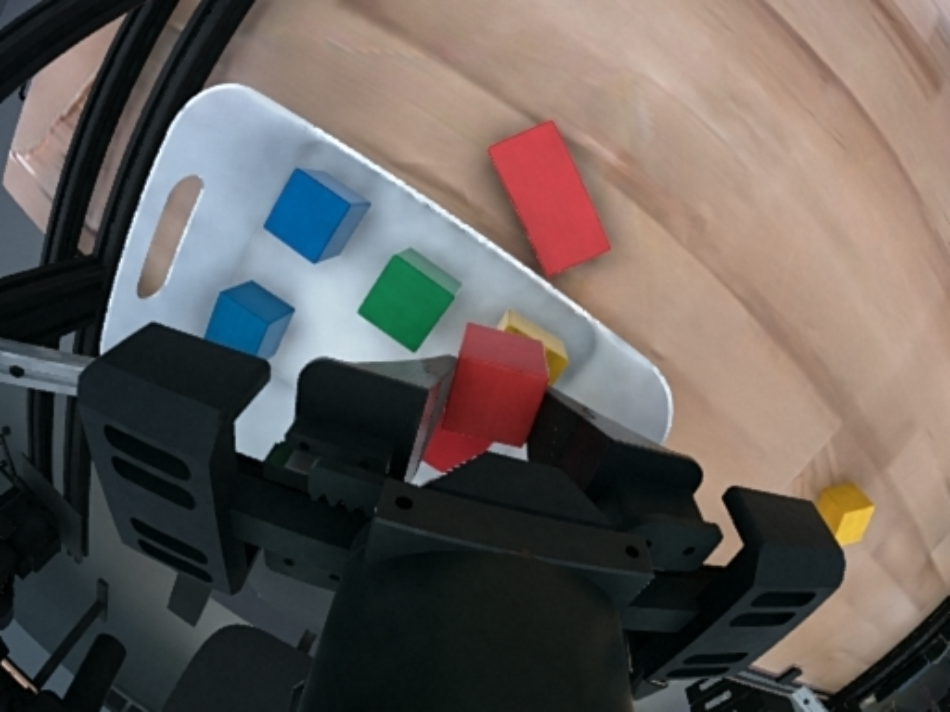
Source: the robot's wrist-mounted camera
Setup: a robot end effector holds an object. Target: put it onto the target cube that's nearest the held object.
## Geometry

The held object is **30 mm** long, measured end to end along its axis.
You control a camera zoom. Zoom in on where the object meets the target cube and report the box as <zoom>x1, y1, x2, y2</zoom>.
<zoom>350, 230, 630, 510</zoom>
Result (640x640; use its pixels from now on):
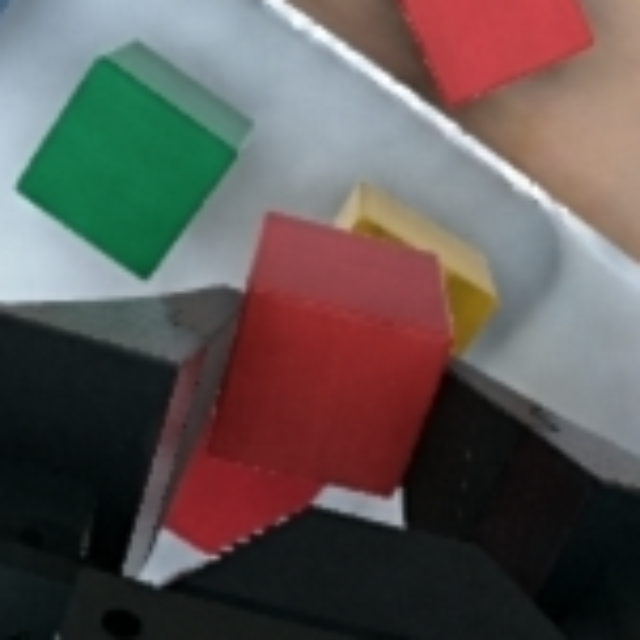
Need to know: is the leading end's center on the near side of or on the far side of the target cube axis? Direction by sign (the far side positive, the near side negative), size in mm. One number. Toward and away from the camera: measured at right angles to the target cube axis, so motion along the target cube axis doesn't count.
-7
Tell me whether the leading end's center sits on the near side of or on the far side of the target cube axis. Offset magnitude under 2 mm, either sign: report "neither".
near side
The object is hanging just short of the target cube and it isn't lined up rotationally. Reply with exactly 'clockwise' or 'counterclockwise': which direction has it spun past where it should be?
counterclockwise
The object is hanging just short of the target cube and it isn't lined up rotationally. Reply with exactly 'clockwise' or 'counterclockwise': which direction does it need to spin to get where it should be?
clockwise
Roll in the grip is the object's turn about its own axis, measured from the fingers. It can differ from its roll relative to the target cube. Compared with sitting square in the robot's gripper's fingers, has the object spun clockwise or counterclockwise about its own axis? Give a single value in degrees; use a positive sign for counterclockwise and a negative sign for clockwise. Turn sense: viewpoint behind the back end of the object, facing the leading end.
2
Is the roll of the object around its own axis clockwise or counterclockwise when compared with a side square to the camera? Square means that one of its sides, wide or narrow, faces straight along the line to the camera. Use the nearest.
clockwise
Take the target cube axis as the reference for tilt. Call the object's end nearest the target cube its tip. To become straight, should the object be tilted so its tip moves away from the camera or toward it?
It should be tilted so its tip moves away from the camera.
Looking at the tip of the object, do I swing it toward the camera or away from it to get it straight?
Away
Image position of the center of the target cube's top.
(386, 326)
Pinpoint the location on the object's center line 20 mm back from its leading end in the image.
(327, 367)
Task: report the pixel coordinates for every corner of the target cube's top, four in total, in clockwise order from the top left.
(360, 214), (502, 302), (409, 430), (271, 349)
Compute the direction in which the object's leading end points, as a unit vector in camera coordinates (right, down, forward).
[0.06, -0.44, 0.90]
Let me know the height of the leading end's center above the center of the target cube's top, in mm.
9
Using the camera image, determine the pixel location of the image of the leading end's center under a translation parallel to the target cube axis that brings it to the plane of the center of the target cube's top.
(332, 290)
